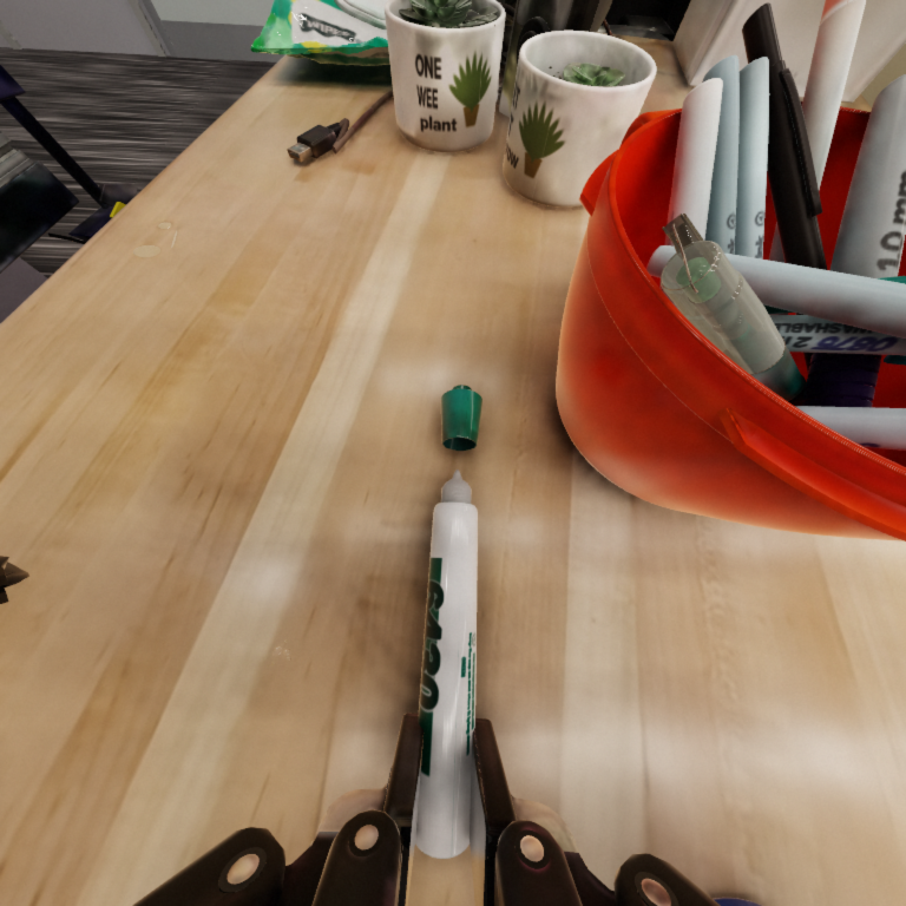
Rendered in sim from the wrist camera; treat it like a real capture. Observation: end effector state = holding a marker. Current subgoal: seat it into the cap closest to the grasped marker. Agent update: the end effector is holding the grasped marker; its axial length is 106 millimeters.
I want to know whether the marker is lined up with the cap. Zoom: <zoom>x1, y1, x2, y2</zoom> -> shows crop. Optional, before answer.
<zoom>360, 400, 560, 600</zoom>
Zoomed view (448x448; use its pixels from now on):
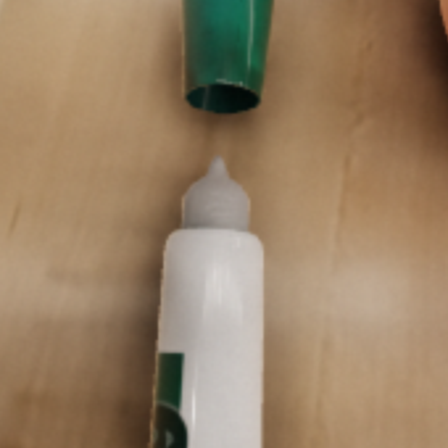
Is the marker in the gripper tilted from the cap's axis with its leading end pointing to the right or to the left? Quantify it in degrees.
0°
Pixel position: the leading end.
(218, 156)
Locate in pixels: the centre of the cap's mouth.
(222, 99)
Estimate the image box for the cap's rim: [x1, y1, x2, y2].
[187, 84, 259, 113]
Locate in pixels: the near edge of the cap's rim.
(223, 84)
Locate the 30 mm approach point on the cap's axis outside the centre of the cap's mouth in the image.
(215, 256)
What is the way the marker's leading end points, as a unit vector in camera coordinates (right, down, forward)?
[0.05, -0.93, 0.36]
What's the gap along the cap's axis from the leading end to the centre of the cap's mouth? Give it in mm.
11.6 mm
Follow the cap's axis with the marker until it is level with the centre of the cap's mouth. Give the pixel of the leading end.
(220, 99)
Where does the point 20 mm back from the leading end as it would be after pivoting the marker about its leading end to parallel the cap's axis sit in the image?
(212, 265)
